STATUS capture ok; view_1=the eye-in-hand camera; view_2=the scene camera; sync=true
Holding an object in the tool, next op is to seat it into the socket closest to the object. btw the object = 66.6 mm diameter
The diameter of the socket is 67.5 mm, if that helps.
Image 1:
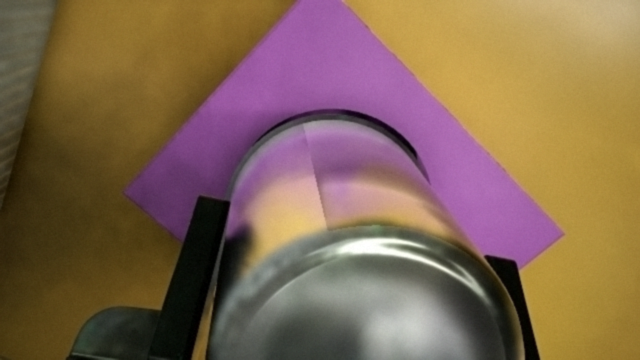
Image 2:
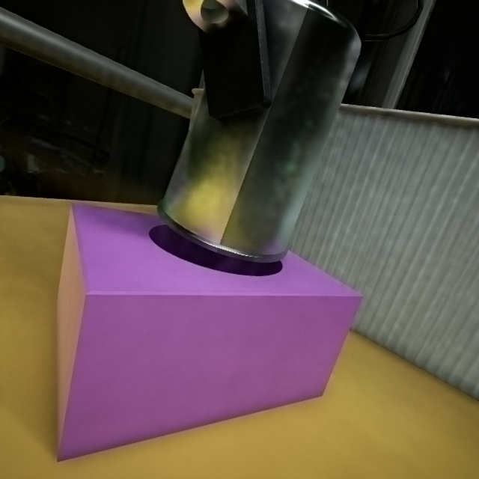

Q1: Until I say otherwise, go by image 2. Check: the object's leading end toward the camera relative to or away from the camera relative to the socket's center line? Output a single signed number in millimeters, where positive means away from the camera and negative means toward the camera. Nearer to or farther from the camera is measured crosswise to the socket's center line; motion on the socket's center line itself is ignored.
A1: 0.7

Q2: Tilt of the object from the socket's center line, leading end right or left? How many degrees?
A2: Left, 5°

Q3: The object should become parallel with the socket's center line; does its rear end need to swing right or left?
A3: Left

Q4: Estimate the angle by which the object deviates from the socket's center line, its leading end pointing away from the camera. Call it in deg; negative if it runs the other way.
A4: 6

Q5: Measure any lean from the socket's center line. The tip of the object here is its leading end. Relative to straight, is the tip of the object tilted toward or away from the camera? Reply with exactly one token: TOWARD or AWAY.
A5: AWAY
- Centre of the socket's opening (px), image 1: [331, 207]
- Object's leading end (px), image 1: [328, 218]
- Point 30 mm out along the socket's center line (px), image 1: [330, 246]
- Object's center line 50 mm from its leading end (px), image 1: [344, 280]
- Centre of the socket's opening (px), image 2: [217, 246]
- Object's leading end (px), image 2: [224, 226]
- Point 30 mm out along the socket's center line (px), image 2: [233, 188]
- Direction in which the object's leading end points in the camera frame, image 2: [-0.35, 0.87, 0.34]
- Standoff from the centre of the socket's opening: 10.5 mm
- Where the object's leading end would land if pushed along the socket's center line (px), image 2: [219, 246]
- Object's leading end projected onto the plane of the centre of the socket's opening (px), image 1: [329, 206]

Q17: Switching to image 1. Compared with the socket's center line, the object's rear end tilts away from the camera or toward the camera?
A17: Toward

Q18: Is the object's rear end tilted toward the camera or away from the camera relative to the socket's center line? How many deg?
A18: Toward, 7°

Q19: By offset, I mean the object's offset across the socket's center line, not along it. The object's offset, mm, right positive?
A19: -0.8 mm
